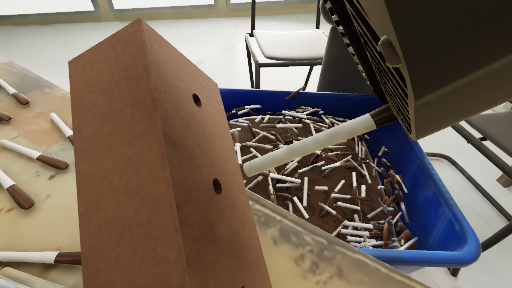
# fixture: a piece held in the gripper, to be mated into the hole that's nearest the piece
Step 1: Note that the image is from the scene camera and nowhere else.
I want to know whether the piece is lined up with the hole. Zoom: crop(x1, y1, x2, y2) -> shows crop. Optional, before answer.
crop(160, 70, 350, 260)
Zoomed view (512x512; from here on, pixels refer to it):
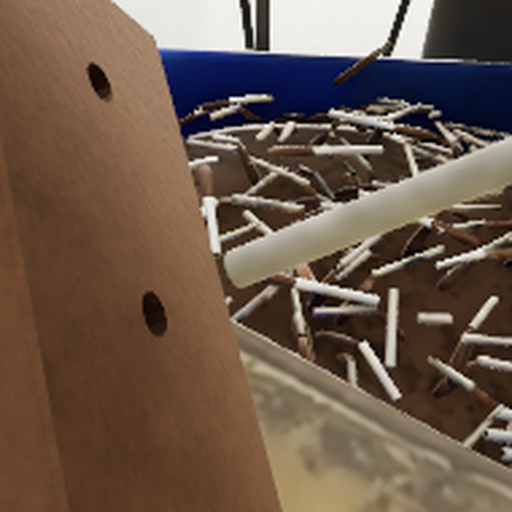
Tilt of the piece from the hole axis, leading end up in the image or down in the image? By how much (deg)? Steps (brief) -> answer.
Leading end at (233, 270)
30 mm back along its center line: (476, 173)
If it were straight, that would be at (479, 180)
The difference has a component of 7.4 px up in the image
At about 9.3 px/mm, that's 7.4 / 9.3 = 0.8 mm
Its back end leans asin(0.8 / 30) = 2° that way, so its leading end points down in the image
So: 2° down
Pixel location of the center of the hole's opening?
(154, 314)
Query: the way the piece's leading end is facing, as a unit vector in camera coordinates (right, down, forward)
[-0.88, 0.37, 0.28]
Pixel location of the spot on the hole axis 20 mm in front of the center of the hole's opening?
(299, 262)
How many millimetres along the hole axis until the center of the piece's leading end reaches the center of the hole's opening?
12.3 mm
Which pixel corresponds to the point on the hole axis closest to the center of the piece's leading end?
(241, 283)
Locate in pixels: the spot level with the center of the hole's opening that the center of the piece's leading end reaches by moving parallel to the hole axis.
(144, 302)
